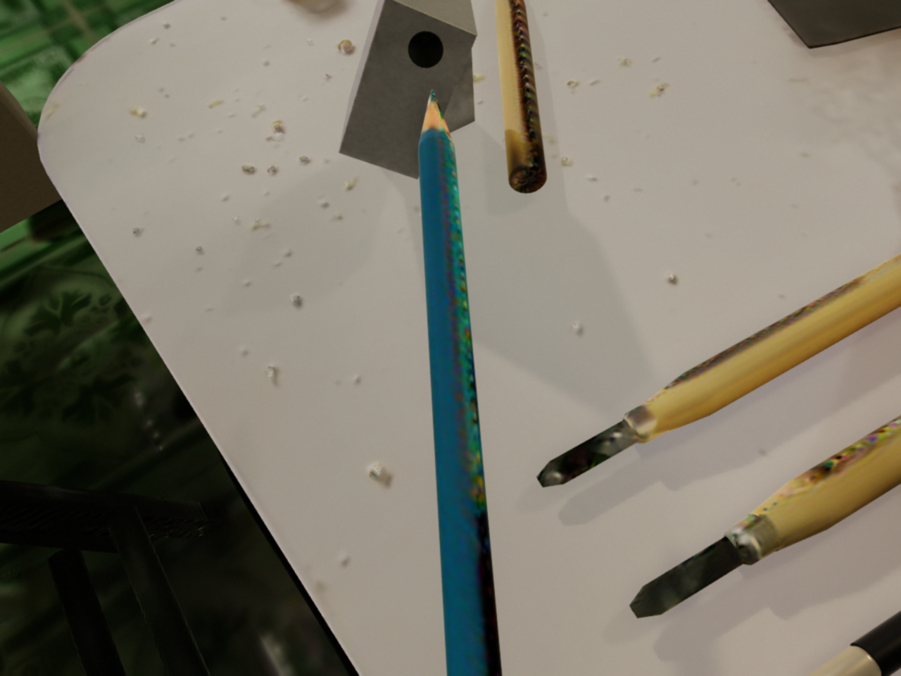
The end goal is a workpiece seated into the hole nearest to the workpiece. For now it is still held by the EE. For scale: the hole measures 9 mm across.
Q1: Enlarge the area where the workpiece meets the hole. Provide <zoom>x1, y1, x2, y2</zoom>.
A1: <zoom>260, 0, 540, 280</zoom>
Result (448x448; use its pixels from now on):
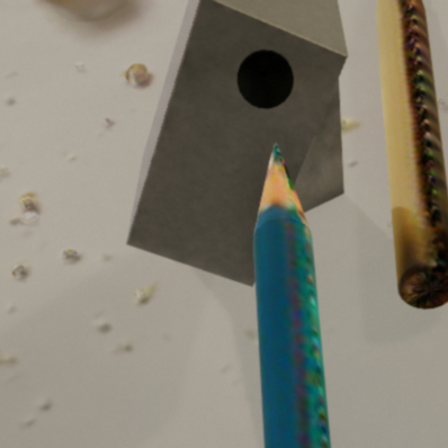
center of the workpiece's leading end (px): (275, 142)
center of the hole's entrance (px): (265, 79)
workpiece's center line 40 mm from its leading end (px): (293, 388)
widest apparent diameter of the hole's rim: 59 px
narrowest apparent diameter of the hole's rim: 56 px
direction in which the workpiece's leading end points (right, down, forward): [-0.07, -0.90, 0.43]
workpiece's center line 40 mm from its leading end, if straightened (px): (281, 299)
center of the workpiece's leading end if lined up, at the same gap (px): (267, 164)
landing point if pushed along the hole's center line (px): (272, 60)

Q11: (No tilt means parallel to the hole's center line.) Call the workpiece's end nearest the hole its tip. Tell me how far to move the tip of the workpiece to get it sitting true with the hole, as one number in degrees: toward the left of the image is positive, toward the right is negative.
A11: -2°

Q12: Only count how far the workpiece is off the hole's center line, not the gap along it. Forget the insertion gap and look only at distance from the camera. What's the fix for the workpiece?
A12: Move it away from the camera.

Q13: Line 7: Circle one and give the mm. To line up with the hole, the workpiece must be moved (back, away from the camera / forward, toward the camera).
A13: Back, away from the camera, 3 mm

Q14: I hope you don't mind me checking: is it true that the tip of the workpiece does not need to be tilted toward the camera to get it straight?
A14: Yes
